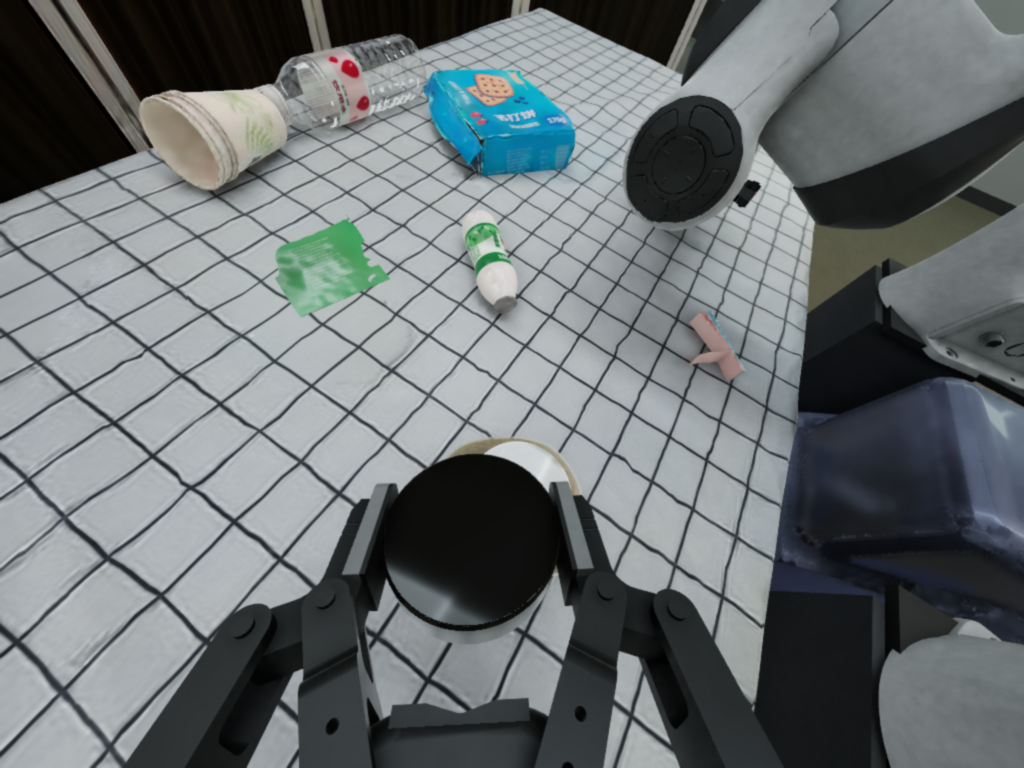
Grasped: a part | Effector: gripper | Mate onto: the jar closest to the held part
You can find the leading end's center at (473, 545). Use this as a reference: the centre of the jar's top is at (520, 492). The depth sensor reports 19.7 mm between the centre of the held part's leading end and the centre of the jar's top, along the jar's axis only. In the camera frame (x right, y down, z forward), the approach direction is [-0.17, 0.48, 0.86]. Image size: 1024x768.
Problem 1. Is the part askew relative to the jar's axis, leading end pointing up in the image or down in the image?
Down

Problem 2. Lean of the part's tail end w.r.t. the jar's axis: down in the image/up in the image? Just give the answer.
Up

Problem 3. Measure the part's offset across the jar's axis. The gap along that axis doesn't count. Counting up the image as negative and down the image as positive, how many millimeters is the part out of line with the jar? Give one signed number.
+25.1 mm

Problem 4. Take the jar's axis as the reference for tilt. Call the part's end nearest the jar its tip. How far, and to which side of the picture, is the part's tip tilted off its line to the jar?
6° to the right
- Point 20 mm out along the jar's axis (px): (529, 482)
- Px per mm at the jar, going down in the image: 2.1
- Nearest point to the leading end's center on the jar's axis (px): (529, 483)
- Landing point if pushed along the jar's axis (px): (470, 548)
